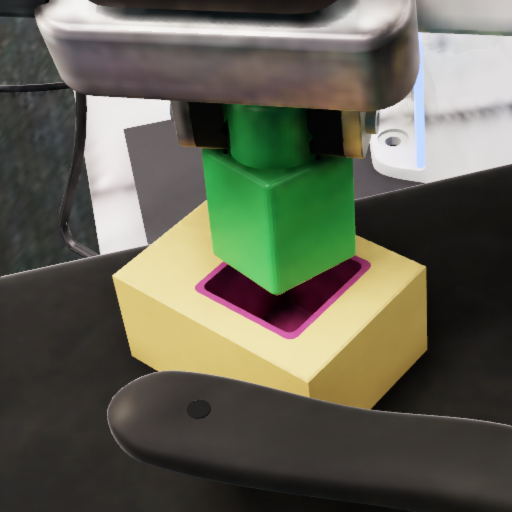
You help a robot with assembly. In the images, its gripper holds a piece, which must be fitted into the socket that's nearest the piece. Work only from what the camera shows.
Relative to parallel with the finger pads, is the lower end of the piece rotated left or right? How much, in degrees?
0 degrees

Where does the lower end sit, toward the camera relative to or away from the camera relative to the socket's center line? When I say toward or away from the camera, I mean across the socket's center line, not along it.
away

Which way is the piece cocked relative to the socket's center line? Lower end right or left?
left

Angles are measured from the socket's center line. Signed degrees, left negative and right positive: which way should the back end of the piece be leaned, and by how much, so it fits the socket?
-2°

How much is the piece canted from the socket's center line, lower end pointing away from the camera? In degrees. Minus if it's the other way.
-8

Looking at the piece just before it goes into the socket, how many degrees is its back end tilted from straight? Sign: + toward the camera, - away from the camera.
-8°

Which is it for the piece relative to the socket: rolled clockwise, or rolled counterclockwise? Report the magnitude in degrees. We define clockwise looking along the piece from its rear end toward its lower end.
clockwise, 11 degrees

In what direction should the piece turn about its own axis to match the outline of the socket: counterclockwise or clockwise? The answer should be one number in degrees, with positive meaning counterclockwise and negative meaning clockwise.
11
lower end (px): [284, 255]
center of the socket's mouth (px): [282, 276]
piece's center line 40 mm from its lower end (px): [276, 134]
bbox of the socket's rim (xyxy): [200, 223, 364, 334]
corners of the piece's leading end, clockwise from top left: [210, 254], [291, 215], [359, 256], [275, 299]
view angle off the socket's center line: 47 degrees
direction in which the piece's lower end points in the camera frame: [0.07, 0.83, 0.55]
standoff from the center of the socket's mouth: 5.8 mm
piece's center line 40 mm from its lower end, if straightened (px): [271, 146]
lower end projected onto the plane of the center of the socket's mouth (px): [285, 269]
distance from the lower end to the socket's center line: 2.9 mm
